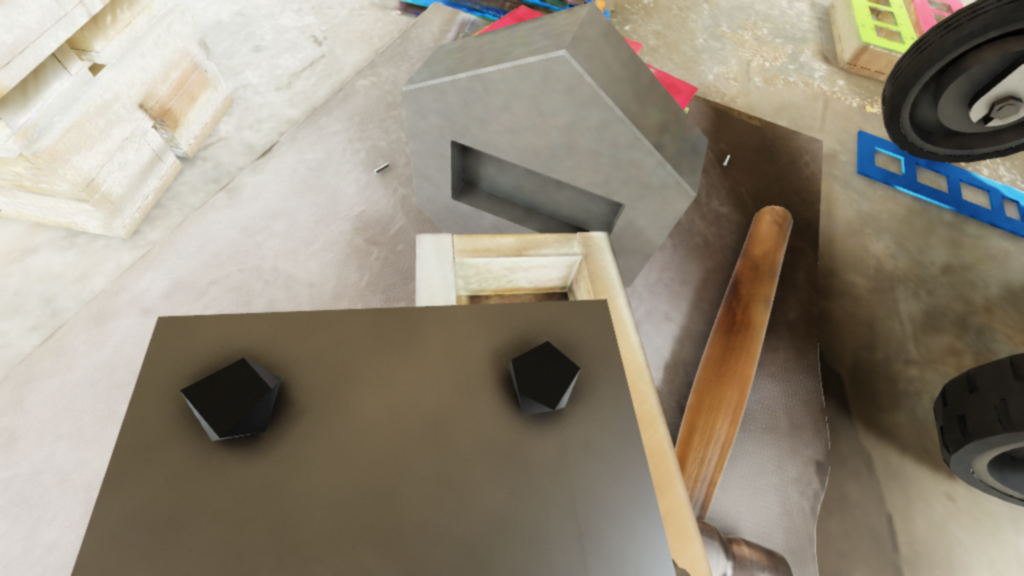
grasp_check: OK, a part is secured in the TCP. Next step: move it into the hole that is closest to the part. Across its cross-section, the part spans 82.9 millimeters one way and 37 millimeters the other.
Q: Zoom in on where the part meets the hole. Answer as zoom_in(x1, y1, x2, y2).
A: zoom_in(320, 10, 760, 450)
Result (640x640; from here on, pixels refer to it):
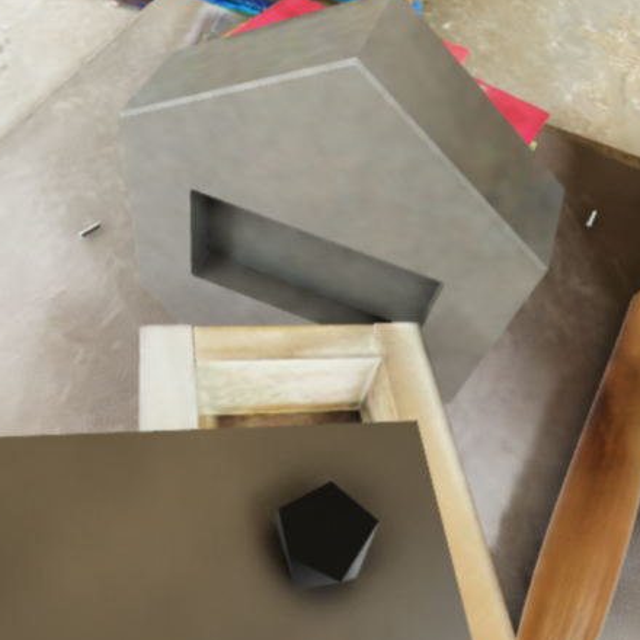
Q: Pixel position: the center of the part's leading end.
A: [277, 360]
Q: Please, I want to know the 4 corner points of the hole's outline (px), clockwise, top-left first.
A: [189, 188], [445, 283], [406, 357], [191, 274]
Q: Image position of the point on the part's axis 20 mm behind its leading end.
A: [285, 414]
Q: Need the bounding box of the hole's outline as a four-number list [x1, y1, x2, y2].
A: [189, 188, 445, 357]
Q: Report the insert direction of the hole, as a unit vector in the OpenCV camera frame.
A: [0.36, -0.79, 0.50]
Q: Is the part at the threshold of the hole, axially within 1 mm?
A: no
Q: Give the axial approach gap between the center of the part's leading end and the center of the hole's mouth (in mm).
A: 36.4 mm
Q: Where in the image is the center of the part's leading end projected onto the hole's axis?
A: [266, 357]
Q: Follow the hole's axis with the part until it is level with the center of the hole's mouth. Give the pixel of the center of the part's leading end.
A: [315, 280]
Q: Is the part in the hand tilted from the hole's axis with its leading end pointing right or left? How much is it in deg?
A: left, 27°
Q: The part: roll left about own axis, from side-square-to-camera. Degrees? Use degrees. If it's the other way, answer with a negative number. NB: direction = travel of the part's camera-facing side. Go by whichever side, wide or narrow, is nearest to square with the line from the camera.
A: -12
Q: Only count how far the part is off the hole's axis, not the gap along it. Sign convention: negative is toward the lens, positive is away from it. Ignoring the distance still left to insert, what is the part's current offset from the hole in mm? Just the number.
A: -1.5
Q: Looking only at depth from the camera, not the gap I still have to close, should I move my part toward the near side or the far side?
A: Toward the far side.
